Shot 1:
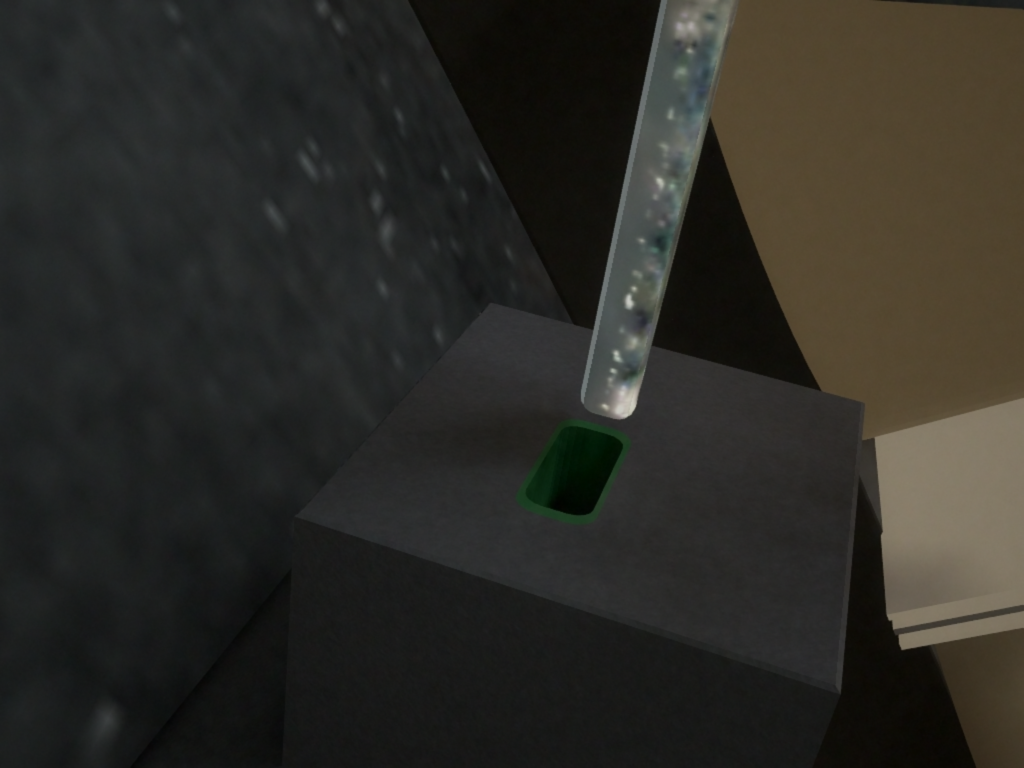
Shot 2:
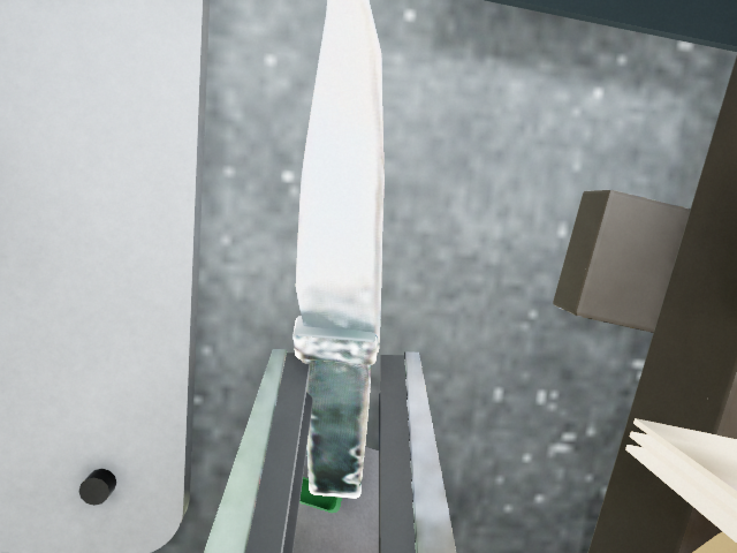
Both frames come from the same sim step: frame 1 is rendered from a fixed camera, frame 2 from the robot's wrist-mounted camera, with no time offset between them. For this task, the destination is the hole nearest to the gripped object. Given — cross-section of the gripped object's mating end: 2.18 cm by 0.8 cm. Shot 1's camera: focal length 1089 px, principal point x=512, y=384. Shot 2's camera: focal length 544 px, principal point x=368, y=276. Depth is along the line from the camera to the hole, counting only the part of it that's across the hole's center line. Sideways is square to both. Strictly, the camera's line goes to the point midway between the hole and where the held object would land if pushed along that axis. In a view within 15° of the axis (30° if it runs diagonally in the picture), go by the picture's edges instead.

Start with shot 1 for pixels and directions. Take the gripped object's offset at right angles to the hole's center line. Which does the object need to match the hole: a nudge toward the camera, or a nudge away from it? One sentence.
It needs a nudge toward the camera.
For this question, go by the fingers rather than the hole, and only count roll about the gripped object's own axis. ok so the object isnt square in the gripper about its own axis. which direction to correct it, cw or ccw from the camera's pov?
ccw
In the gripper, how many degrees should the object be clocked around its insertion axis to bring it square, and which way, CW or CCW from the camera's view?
3° CCW
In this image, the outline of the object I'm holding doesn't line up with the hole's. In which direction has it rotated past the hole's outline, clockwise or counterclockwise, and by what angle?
Counterclockwise, 6°.
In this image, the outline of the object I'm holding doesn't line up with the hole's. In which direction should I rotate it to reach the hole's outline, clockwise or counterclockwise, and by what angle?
Clockwise, 6°.
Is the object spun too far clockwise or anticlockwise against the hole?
anticlockwise
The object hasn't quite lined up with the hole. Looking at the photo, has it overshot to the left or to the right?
It has overshot to the right.
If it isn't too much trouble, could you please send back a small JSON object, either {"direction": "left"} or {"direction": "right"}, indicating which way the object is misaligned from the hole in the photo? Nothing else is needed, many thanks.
{"direction": "right"}
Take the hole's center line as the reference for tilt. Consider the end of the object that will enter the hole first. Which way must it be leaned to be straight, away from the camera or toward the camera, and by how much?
Toward the camera, 14°
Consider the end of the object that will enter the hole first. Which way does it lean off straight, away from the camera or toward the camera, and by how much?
Away from the camera, 14°
